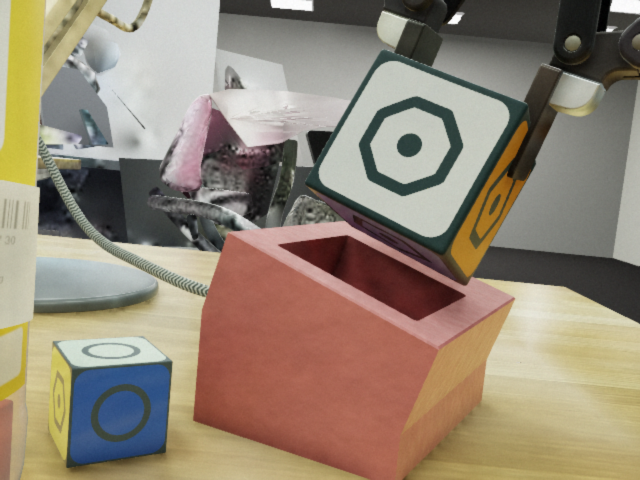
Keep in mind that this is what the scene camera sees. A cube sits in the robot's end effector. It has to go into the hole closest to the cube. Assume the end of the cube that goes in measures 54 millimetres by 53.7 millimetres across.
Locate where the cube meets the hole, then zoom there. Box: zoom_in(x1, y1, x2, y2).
zoom_in(240, 0, 590, 350)
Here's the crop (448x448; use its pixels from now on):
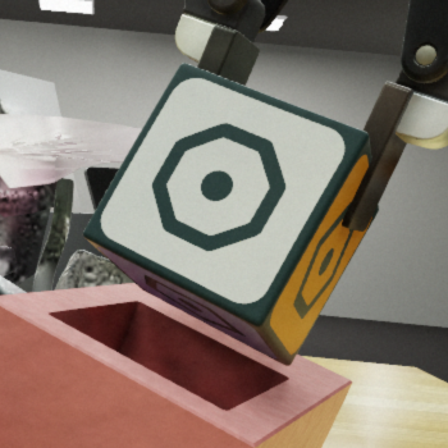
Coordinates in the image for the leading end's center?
(190, 305)
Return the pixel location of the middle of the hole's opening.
(175, 347)
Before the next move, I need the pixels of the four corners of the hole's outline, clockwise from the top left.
(45, 313), (137, 300), (291, 378), (226, 411)
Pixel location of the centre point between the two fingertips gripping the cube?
(262, 194)
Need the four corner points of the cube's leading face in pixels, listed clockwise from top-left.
(78, 234), (258, 327), (290, 368), (140, 289)
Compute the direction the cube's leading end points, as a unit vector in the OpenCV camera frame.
[-0.50, 0.86, -0.05]
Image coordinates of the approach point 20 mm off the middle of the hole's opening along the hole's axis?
(201, 282)
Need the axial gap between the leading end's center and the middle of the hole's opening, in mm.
13 mm
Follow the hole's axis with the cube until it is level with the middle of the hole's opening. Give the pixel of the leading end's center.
(173, 346)
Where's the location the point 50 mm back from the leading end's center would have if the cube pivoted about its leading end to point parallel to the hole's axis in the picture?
(261, 131)
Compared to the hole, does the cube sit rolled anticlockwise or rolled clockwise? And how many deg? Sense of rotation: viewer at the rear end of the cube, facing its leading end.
Clockwise, 1°
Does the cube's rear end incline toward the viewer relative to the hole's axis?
No
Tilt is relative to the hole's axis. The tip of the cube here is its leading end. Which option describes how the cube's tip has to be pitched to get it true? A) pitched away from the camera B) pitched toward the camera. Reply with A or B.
A
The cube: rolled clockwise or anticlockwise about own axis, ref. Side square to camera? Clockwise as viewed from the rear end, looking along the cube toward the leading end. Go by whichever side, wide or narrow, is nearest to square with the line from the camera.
Clockwise
